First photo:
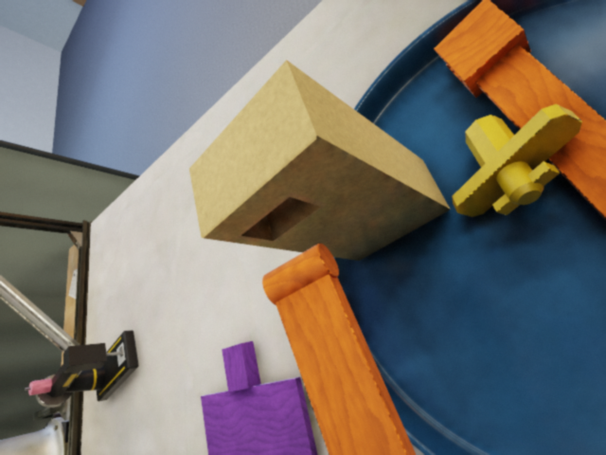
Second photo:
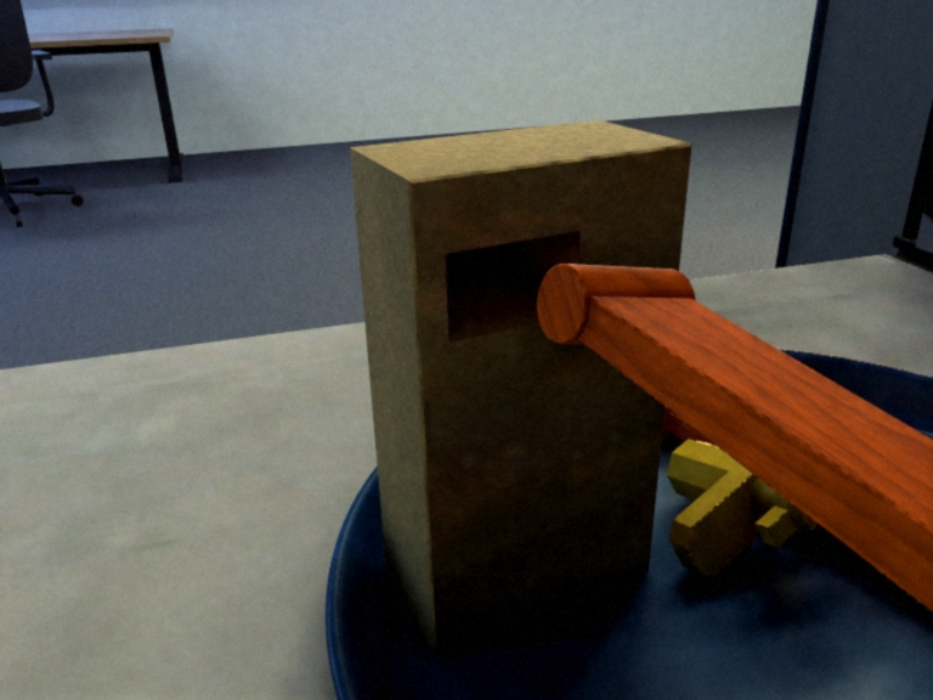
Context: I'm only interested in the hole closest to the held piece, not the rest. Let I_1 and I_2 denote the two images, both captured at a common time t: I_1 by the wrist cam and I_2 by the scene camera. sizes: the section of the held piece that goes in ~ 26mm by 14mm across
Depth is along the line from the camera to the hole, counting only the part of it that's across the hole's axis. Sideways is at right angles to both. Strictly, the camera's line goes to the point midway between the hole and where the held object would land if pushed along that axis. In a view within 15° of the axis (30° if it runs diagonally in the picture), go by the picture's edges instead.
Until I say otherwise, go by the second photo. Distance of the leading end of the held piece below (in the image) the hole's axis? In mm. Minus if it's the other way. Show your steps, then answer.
Leading end at (594, 290), hole at (515, 286)
Gap along the axis ≈ 21.3 mm
Pushed straight in, it lands at (537, 257)
Its miss has a component of 36.1 px up in the image
Scale that way ≈ 4.76 px/mm
Offset = 36.1 / 4.76 = 7.6 mm
Answer: -7.6

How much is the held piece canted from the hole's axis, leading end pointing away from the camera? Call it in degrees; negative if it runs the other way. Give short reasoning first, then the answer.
If it were straight, the held piece would be seen about 40° from end-on
It's seen about 45° from end-on
Its tail end leans 45 - 40 = 5° farther from the camera, so its leading end points closer to the camera
Answer: -5

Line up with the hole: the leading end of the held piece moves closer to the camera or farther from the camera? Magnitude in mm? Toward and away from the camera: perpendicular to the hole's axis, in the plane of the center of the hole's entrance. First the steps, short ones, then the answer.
The second photo: leading end at (594, 290), hole at (515, 286)
The first photo: leading end at (293, 259), hole at (280, 221)
Let g be the gap along the axis, d the offset away from the second photo's camera, and s the offset downward in the second photo
s ≈ -7.6 mm
In the second photo it looks 12.9 mm out along the axis: 0.57 g + 0.82 d + 0.03 s = 12.9
In the first photo it looks 15.4 mm out along the axis: 0.89 g - 0.02 d + 0.46 s = 15.4
Solving: g = 21.3 mm, d = 1.2 mm
Answer: closer, 1.2 mm

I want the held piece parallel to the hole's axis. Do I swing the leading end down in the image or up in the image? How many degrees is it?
down, 3 degrees

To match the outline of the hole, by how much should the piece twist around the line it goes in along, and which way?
Anticlockwise, 13°.

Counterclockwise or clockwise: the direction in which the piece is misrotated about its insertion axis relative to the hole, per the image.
clockwise
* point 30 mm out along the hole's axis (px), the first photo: (299, 285)
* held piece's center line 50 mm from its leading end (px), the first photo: (347, 393)
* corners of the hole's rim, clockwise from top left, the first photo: (240, 235), (289, 196), (320, 206), (273, 241)
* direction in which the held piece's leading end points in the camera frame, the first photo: [-0.36, -0.85, 0.38]
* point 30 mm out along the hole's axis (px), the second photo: (594, 338)
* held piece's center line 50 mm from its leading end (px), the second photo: (804, 430)
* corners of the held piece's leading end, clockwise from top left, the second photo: (544, 266), (652, 271), (638, 311), (532, 310)
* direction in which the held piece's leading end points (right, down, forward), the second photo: [-0.46, -0.45, 0.76]
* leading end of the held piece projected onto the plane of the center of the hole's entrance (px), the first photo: (279, 212)

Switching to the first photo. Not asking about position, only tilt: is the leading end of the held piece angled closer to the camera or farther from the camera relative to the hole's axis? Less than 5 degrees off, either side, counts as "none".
none

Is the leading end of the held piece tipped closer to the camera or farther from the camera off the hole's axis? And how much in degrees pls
closer, 2 degrees

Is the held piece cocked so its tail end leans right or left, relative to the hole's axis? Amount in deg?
right, 5 degrees

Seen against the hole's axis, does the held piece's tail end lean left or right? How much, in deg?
right, 5 degrees
